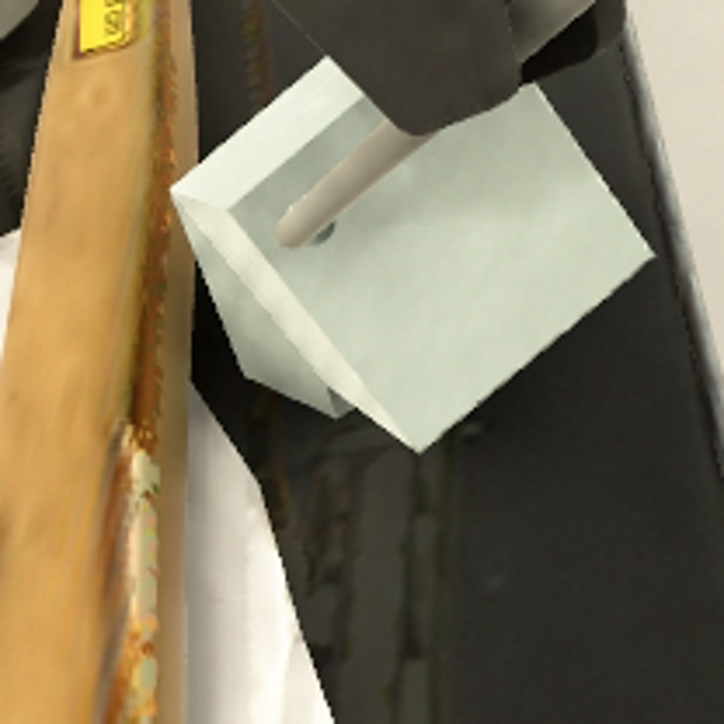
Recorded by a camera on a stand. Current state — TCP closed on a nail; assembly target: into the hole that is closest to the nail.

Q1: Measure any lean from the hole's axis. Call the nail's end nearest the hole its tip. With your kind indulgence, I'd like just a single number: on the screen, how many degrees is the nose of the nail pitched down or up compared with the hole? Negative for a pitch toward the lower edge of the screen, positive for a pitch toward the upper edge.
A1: -20°

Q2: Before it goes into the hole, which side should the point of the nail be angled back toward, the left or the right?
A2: It should be angled back toward the right.

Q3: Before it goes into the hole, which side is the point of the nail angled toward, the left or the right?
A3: It's angled toward the left.

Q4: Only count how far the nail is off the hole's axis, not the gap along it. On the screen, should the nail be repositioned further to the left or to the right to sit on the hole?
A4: It should be repositioned further to the right.

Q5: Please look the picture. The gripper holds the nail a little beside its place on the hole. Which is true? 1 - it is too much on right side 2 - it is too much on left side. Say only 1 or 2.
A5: 2

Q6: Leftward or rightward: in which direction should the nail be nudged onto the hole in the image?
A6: Rightward

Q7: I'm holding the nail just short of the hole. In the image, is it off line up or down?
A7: down

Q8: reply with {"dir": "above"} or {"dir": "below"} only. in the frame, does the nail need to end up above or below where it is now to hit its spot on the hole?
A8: {"dir": "above"}
